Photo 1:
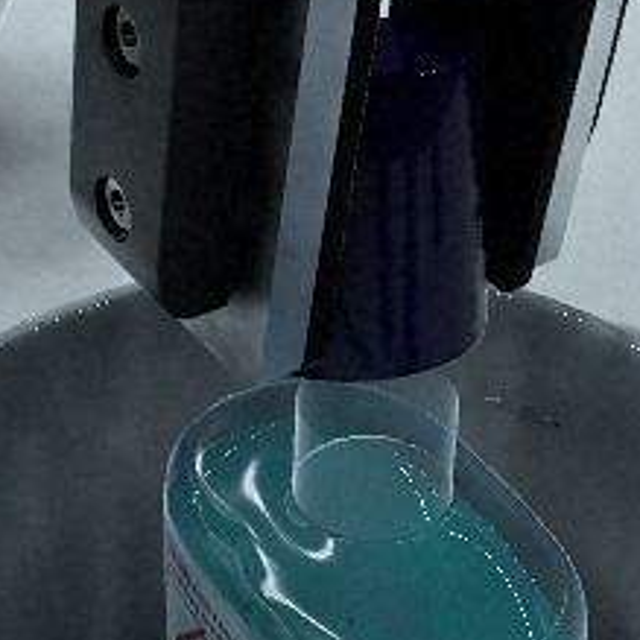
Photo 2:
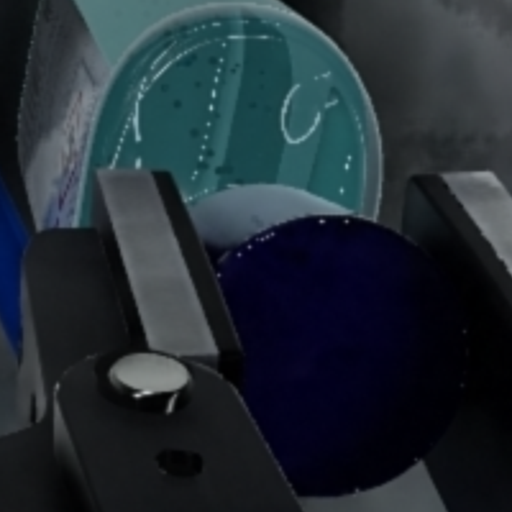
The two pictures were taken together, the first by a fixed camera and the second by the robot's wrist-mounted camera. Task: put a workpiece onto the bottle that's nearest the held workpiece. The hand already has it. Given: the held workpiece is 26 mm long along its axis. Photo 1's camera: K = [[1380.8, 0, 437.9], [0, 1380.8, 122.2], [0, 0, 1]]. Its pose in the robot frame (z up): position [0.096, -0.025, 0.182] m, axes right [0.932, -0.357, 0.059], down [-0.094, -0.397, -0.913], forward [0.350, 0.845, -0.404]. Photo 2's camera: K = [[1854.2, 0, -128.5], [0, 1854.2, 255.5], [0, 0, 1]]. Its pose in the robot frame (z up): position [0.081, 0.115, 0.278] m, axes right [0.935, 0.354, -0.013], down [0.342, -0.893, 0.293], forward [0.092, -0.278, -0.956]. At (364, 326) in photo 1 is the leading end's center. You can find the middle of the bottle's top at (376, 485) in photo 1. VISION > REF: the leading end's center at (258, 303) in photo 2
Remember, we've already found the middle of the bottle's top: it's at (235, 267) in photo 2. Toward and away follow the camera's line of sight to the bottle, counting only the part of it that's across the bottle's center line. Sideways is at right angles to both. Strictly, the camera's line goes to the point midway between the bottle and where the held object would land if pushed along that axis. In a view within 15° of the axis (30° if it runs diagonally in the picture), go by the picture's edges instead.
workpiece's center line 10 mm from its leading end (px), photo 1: (358, 223)
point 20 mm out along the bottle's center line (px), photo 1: (386, 304)
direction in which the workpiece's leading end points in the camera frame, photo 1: [0.03, 0.96, 0.29]
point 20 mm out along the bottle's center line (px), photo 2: (273, 332)
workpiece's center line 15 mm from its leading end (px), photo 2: (294, 333)
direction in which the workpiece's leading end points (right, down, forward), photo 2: [0.00, -0.14, 0.99]
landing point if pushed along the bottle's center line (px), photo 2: (227, 250)
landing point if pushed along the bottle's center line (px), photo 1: (357, 479)
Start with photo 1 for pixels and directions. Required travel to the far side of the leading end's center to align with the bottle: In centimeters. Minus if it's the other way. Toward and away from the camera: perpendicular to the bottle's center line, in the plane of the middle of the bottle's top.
-0.08
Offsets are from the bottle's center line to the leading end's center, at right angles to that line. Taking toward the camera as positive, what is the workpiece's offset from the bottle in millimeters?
-0.8 mm
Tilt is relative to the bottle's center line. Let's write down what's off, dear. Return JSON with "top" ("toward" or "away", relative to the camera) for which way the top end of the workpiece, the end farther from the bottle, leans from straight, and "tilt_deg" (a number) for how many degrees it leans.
{"top": "away", "tilt_deg": 7.1}
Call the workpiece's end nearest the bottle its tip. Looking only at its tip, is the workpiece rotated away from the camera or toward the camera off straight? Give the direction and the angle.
Toward the camera, 7.1°
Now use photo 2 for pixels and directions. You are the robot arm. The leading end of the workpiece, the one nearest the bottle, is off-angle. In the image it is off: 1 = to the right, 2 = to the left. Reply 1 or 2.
2
